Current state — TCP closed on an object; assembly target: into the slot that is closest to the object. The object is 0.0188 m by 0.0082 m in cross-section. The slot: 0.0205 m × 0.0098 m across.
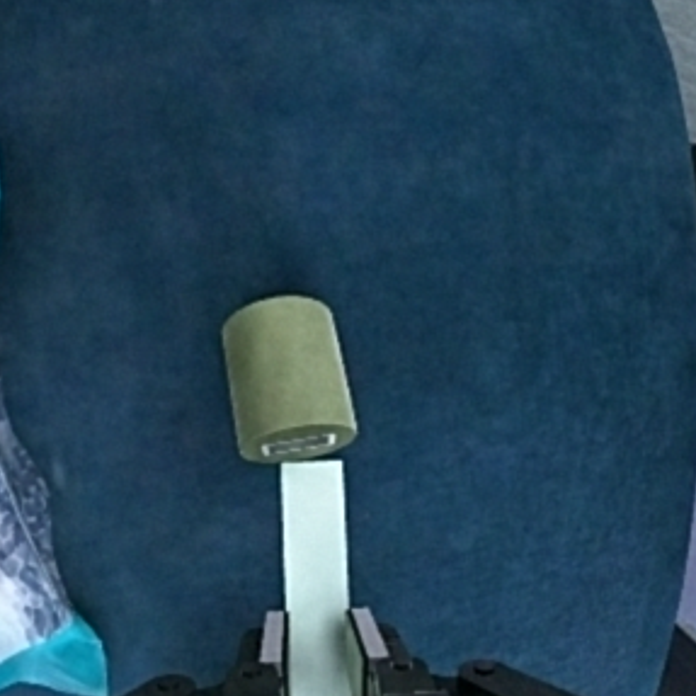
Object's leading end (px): (311, 465)
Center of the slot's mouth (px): (298, 444)
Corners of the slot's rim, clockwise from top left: (267, 445), (329, 435), (328, 443), (269, 454)
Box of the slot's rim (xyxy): [267, 435, 329, 454]
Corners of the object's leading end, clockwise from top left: (281, 462), (341, 461), (339, 467), (281, 468)
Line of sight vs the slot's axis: 74°
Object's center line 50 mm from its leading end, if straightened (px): (339, 620)
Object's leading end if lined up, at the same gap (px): (303, 469)
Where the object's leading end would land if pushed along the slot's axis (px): (306, 439)
